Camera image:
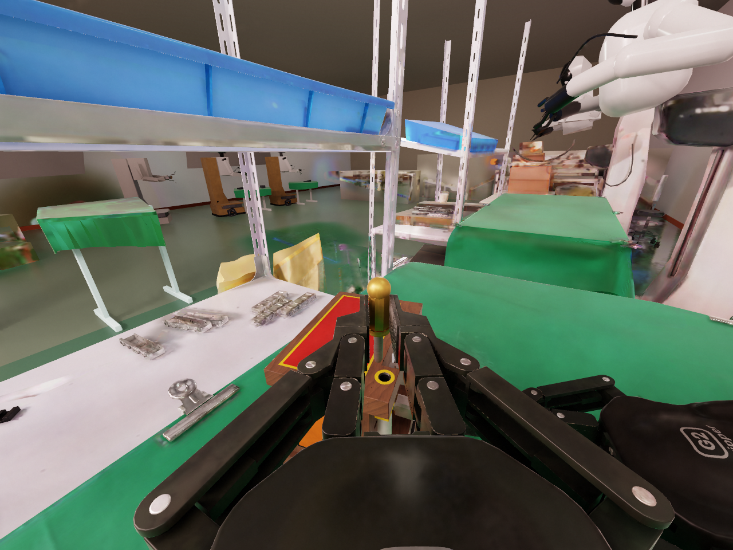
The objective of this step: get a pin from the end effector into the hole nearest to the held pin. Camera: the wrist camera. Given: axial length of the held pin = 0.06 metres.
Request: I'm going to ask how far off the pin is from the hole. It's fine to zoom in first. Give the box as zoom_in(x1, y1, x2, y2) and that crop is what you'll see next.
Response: zoom_in(340, 330, 440, 430)
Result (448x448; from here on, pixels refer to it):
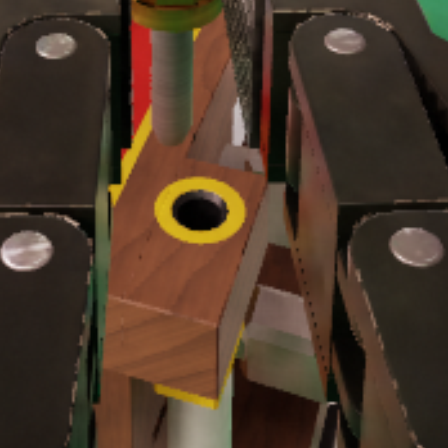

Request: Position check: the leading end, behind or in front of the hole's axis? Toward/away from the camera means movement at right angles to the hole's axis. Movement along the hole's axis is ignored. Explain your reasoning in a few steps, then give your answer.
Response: Leading end at [171, 137], hole at [199, 209]
Gap along the axis ≈ 8.1 mm
Pushed straight in, it lands at [171, 181]
Its miss has a component of 27.4 px away from the viewer
Scale that way ≈ 4.92 px/mm
Offset = 27.4 / 4.92 = 5.6 mm
So: Behind

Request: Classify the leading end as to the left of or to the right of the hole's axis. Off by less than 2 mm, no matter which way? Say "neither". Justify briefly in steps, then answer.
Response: Leading end at [171, 137], hole at [199, 209]
Gap along the axis ≈ 8.1 mm
Pushed straight in, it lands at [171, 181]
Its miss has a component of 28.4 px to the left
Scale that way ≈ 6.87 px/mm
Offset = 28.4 / 6.87 = 4.1 mm
So: Left

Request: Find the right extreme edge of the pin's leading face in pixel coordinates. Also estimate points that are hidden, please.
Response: [188, 138]

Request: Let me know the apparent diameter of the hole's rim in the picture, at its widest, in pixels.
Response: 51

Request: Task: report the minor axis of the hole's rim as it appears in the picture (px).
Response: 36

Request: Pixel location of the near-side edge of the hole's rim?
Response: [200, 228]

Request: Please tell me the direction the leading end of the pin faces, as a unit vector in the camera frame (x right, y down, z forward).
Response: [0.01, 0.91, 0.42]

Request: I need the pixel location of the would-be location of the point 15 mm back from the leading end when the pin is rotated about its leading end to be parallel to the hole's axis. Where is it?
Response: [170, 53]

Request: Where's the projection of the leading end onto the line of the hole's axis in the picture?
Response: [200, 165]
